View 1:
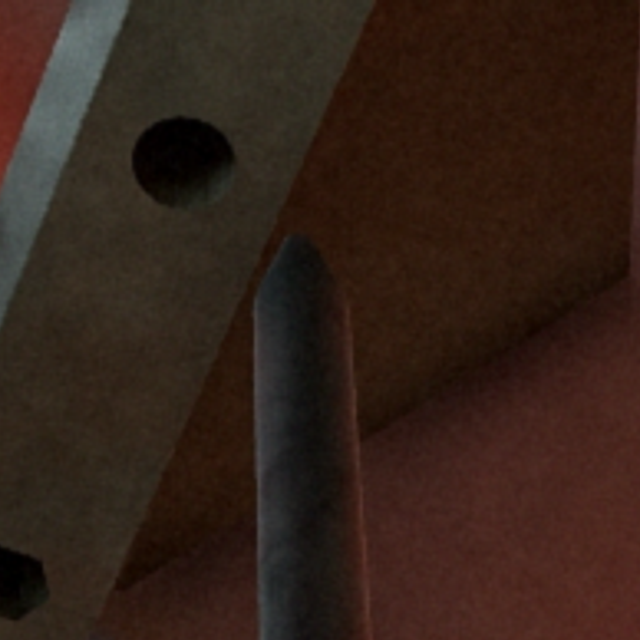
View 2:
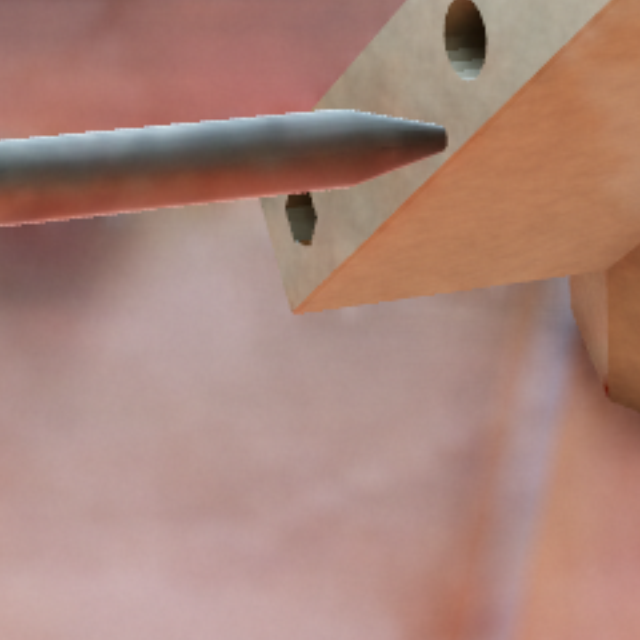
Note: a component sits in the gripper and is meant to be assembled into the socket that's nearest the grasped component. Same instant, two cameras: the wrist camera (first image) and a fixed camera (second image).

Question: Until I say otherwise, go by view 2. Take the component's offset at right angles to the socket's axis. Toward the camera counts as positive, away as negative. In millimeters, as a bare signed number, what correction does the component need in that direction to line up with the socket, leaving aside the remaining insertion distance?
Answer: -2.8
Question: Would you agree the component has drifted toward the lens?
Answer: Yes
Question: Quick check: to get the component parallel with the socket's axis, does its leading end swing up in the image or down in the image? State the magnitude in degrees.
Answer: 1 degree up
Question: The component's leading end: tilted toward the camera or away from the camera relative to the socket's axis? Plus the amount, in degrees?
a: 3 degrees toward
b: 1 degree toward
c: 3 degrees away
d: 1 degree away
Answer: c
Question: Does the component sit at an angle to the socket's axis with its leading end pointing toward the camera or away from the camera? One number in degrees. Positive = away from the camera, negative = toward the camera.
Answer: 3
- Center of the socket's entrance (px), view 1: (184, 163)
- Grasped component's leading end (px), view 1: (298, 247)
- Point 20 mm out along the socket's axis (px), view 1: (167, 334)
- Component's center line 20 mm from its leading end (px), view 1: (300, 409)
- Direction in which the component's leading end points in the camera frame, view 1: [-0.09, -0.62, 0.78]
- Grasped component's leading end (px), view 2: (440, 138)
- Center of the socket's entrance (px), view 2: (465, 38)
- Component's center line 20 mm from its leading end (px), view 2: (193, 161)
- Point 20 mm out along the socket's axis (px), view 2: (219, 61)
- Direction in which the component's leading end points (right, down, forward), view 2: [0.88, -0.07, 0.48]
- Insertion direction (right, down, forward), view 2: [0.90, -0.09, 0.43]
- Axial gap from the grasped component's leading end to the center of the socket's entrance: 4.4 mm
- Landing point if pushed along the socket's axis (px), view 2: (493, 132)
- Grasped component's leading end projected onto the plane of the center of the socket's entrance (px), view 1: (300, 211)
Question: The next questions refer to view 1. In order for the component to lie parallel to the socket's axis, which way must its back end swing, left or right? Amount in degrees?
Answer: 1 degree left
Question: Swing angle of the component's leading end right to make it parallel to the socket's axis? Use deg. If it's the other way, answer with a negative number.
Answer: 1
